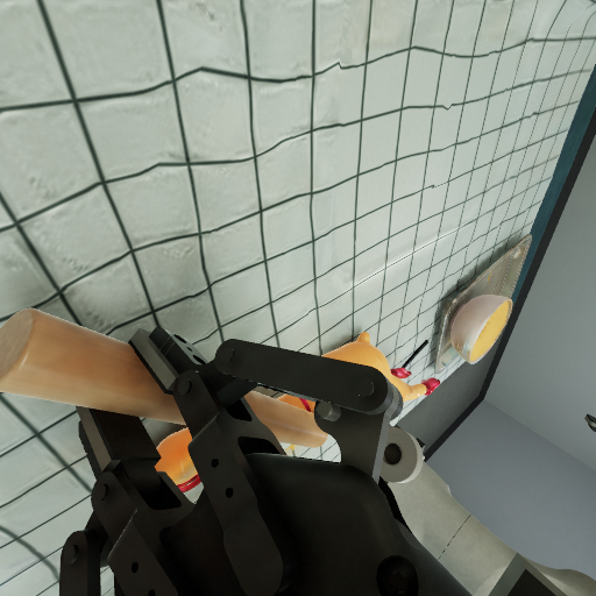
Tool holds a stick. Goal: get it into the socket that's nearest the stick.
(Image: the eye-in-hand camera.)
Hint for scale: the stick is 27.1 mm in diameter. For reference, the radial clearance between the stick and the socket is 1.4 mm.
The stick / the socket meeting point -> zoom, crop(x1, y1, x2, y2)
crop(220, 330, 460, 570)
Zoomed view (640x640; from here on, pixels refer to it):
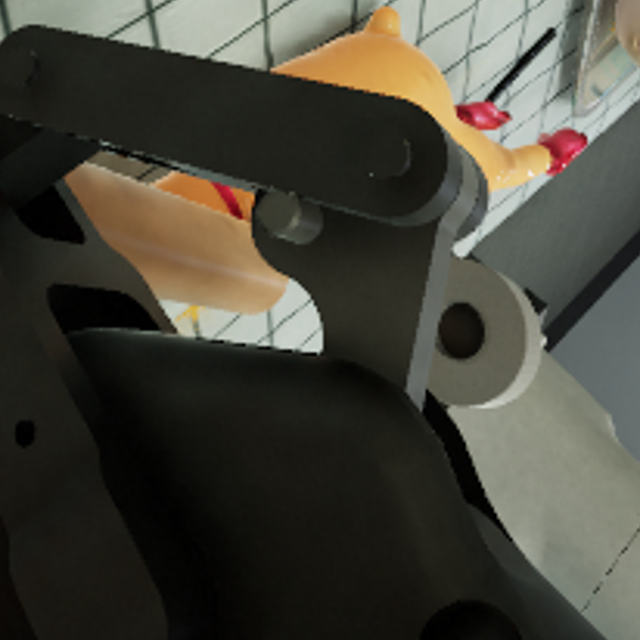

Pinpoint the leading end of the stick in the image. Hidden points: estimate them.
[252, 270]

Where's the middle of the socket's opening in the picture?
[456, 329]

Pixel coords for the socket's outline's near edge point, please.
[484, 336]

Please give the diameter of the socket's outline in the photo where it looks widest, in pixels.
63 px

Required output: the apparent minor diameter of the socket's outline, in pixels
54 px

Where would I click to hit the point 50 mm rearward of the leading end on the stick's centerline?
[179, 249]

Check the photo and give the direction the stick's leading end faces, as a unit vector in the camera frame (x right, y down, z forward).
[0.45, 0.42, 0.78]

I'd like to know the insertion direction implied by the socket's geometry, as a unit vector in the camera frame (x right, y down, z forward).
[0.49, 0.43, 0.76]

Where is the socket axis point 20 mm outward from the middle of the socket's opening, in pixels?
[445, 326]

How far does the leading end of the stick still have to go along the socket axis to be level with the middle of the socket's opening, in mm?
Can't tell exactly at this size: probably 205 to 260 mm. A closer look would help.

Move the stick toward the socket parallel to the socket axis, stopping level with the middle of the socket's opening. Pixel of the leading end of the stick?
[460, 327]

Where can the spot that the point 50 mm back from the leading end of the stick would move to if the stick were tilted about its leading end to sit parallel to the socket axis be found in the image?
[172, 248]

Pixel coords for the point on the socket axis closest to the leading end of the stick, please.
[246, 273]

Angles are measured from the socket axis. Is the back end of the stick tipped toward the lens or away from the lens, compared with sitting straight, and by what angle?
Toward the lens, 3°

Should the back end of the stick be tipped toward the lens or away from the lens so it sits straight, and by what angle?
Away from the lens, 3°

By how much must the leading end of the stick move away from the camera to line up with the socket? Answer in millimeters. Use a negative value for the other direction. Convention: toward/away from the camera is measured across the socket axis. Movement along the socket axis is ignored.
2
